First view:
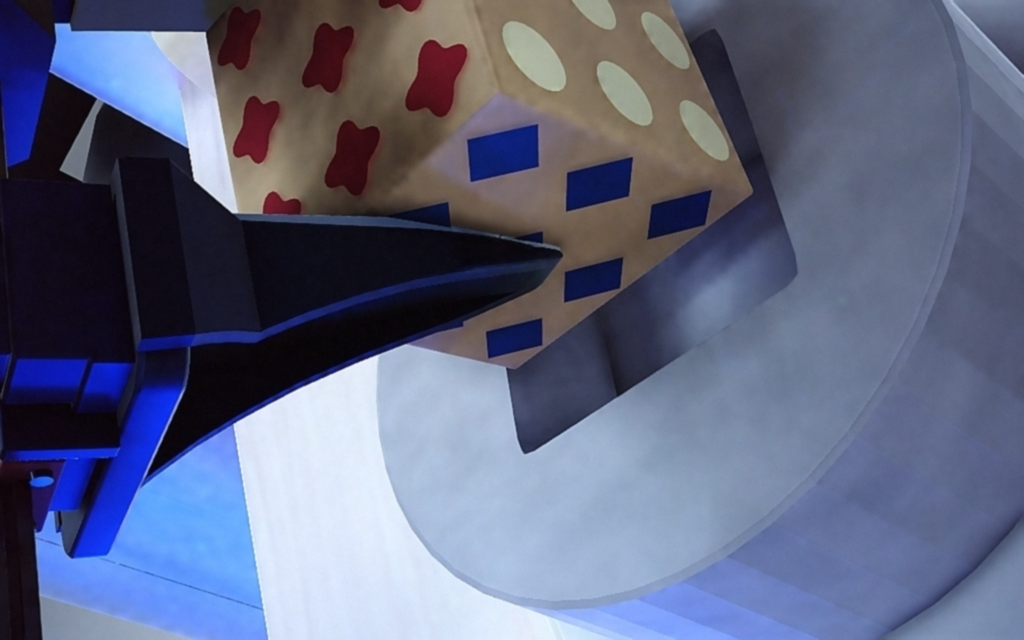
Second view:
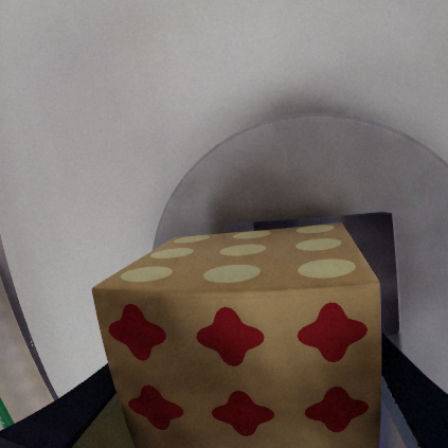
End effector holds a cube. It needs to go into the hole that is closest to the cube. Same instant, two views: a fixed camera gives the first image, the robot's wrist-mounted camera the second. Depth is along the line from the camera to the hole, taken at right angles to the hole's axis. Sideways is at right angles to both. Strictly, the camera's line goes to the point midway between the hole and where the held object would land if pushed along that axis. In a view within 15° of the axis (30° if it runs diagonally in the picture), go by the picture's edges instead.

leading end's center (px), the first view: (582, 159)
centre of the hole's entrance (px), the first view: (619, 237)
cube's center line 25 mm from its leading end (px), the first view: (482, 119)
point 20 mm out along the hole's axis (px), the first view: (541, 187)
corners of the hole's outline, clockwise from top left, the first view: (480, 209), (715, 20), (806, 273), (520, 461)
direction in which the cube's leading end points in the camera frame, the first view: [0.70, 0.18, 0.69]
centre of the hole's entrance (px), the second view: (312, 302)
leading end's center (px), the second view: (265, 309)
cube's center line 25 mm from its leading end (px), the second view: (257, 343)
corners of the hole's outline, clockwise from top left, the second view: (220, 224), (393, 208), (403, 371), (242, 373)
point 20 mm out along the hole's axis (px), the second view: (300, 325)
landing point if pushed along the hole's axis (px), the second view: (270, 302)
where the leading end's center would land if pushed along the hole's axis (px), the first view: (606, 175)
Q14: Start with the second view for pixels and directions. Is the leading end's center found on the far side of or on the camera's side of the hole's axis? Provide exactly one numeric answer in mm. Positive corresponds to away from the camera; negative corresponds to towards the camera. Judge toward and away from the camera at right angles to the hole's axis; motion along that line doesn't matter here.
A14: 8.9
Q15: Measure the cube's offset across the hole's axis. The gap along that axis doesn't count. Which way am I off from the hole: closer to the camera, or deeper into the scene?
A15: Deeper into the scene.
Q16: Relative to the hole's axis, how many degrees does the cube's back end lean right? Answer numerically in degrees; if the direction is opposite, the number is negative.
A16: 12
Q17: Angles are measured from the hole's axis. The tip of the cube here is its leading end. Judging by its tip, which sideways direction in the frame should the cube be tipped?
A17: Right
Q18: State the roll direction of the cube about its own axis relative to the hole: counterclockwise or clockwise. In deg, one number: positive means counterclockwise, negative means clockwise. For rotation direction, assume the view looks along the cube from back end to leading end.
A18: -1
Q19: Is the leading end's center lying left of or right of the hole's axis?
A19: left
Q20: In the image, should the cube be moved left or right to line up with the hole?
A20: Right
